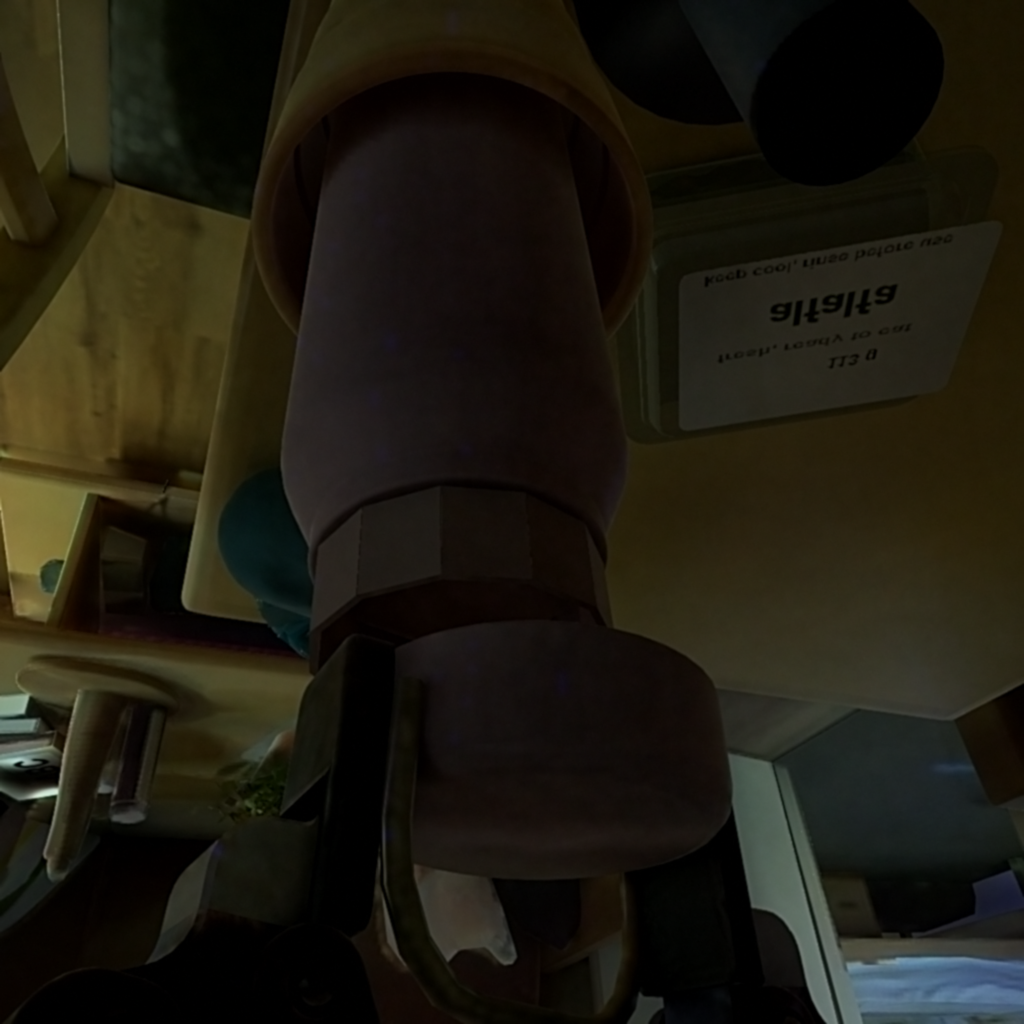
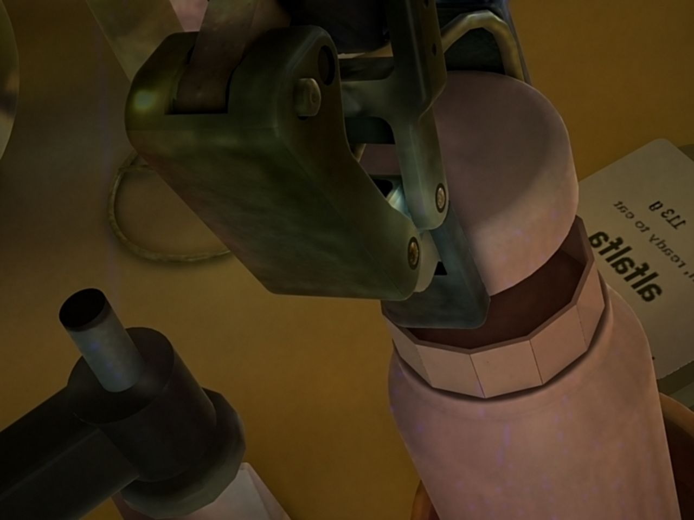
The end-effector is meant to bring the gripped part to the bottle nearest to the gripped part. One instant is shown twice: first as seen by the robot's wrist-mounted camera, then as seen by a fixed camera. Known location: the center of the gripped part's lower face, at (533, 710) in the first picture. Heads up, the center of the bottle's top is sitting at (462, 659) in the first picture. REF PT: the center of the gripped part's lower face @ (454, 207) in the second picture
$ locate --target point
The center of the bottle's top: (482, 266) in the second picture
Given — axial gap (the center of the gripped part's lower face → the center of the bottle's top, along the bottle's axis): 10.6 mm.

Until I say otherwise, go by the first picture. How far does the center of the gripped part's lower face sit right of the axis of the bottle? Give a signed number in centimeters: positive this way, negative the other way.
1.16

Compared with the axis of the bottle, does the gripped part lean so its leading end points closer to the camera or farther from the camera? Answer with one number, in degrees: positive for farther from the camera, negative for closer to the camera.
0

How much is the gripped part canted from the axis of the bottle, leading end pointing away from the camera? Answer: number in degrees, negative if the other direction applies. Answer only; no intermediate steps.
0

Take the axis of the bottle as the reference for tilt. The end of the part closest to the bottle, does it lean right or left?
It leans right.

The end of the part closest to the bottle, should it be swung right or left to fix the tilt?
It should be swung left.
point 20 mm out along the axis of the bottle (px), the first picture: (465, 772)
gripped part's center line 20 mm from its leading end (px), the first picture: (534, 836)
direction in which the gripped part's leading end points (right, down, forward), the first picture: [0.01, -0.78, 0.62]
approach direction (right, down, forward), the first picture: [-0.06, -0.79, 0.62]
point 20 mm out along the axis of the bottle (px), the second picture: (463, 208)
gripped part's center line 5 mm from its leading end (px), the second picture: (450, 193)
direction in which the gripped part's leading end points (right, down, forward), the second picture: [0.28, 0.61, 0.74]
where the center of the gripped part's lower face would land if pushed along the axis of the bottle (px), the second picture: (464, 236)
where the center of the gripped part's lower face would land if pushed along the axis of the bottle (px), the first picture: (529, 653)
